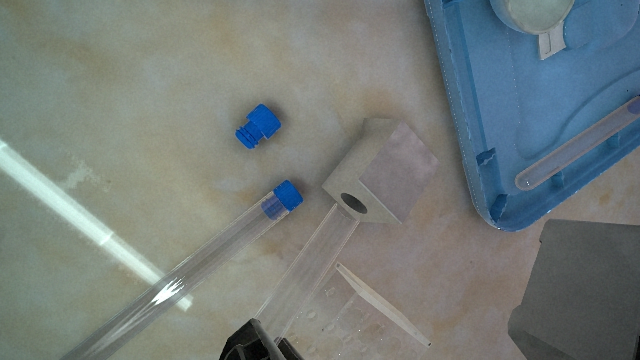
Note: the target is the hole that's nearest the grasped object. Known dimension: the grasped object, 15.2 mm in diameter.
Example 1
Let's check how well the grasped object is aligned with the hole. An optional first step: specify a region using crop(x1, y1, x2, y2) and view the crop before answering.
crop(250, 170, 400, 320)
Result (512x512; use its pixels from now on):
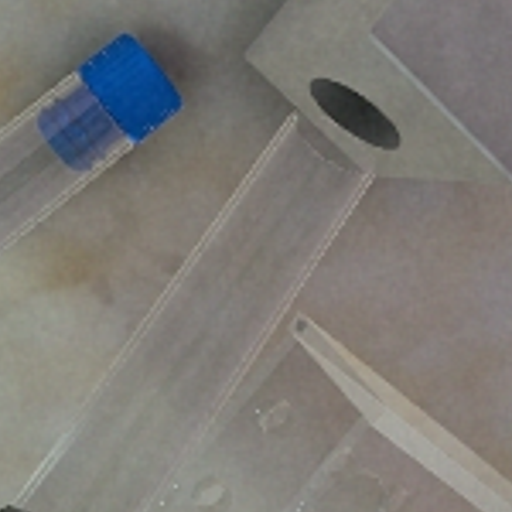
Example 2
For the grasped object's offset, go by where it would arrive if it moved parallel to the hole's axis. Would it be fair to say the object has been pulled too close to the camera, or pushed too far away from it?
pulled
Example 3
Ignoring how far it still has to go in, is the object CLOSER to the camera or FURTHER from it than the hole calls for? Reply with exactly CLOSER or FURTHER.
CLOSER
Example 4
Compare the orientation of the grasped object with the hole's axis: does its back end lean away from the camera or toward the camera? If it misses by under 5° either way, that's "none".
none
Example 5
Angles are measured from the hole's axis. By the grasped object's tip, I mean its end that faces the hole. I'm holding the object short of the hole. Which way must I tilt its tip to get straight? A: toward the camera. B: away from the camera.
A
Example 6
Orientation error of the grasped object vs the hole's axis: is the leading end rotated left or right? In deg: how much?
left, 1°
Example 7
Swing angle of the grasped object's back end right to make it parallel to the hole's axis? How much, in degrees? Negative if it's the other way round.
-1
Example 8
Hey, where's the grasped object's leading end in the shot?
[332, 144]
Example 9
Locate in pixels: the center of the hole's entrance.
[354, 114]
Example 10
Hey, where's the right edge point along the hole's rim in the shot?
[399, 146]
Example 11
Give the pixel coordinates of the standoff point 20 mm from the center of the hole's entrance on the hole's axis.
[279, 216]
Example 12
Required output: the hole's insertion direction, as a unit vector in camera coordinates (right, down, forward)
[0.59, -0.73, 0.34]
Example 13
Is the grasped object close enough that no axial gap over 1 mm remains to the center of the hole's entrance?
no
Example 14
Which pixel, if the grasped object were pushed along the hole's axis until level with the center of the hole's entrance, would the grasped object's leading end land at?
[362, 103]
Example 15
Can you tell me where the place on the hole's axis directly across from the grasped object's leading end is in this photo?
[325, 153]
